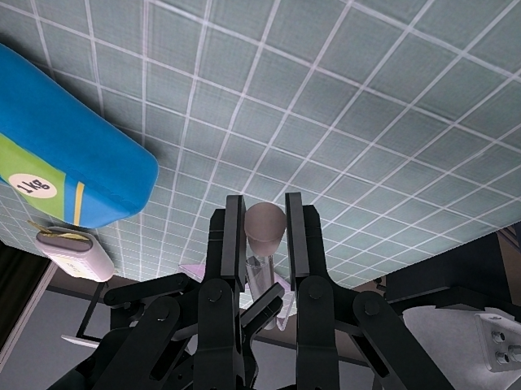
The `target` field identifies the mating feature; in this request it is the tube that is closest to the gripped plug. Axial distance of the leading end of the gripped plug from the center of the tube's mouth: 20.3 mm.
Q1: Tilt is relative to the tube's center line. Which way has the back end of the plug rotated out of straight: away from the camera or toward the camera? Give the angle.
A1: Toward the camera, 4°
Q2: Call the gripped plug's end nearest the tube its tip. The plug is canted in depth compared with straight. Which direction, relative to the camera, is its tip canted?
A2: Away from the camera
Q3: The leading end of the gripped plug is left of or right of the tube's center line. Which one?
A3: Right
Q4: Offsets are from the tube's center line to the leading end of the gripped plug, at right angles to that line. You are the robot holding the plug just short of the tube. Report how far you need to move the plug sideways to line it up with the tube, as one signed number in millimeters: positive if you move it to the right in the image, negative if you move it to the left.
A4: -5.1 mm
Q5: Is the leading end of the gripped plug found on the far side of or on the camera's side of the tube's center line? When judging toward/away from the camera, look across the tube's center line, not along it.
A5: Camera's side
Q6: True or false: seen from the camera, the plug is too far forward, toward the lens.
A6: True
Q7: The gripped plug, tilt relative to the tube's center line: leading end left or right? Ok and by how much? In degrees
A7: Left, 3°
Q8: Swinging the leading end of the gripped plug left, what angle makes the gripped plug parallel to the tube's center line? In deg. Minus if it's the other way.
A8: -3
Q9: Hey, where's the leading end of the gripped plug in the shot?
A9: [264, 242]
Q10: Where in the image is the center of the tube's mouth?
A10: [256, 251]
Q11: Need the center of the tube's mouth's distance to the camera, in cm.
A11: 19.4 cm
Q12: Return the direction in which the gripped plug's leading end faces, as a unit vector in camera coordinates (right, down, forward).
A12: [0.00, 0.48, 0.88]
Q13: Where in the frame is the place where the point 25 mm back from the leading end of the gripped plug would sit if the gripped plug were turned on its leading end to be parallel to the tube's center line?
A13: [261, 220]
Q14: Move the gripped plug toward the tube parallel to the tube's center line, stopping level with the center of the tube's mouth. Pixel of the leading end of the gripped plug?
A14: [265, 257]
